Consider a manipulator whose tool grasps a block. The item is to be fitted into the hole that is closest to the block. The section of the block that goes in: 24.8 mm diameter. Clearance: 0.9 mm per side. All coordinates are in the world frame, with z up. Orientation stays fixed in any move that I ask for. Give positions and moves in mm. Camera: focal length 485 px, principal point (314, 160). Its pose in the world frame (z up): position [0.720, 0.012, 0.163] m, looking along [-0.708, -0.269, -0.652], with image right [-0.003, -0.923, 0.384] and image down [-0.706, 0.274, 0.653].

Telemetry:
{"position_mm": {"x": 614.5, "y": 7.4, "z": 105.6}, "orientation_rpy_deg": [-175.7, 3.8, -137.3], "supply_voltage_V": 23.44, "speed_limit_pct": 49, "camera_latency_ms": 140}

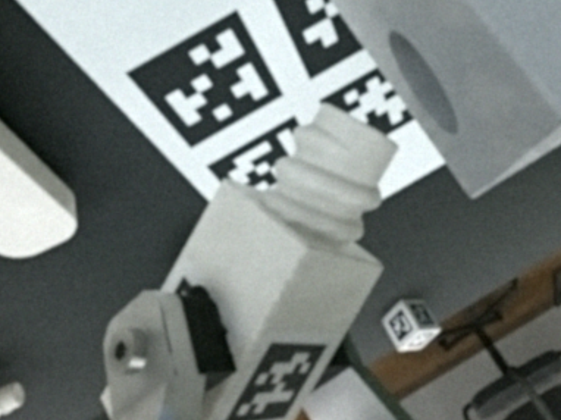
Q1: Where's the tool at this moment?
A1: {"x": 614.5, "y": 7.4, "z": 105.6}

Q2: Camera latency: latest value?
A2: 140 ms
